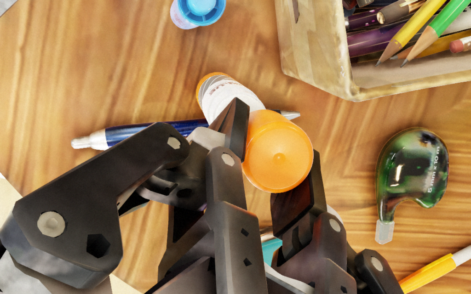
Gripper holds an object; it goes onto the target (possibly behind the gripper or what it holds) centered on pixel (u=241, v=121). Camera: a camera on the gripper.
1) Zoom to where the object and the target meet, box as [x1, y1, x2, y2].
[200, 30, 360, 190]
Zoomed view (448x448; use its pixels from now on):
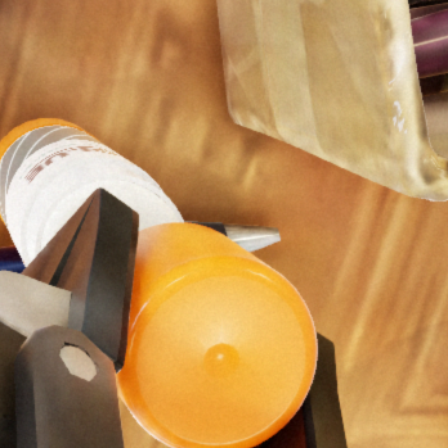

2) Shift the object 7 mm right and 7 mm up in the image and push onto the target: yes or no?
No. That move goes the wrong way. Tilt the object's tail end 3° left, pivoting on its leading end. Move the object 7 mm left and 7 mm up in the image. Then slide it straight on.

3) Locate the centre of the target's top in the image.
(115, 256)

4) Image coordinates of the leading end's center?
(174, 313)

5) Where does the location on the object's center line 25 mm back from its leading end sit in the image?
(224, 363)

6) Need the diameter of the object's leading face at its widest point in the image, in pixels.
184 px

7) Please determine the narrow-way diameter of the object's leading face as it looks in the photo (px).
174 px

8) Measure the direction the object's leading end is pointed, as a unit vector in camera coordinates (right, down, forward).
[-0.21, -0.27, 0.94]

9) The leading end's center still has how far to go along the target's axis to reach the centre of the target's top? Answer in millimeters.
Can't tell exactly from nearly end-on: roughly 0 to 20 mm. A look from the side would settle it.

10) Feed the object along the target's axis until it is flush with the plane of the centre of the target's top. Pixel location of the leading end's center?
(158, 296)
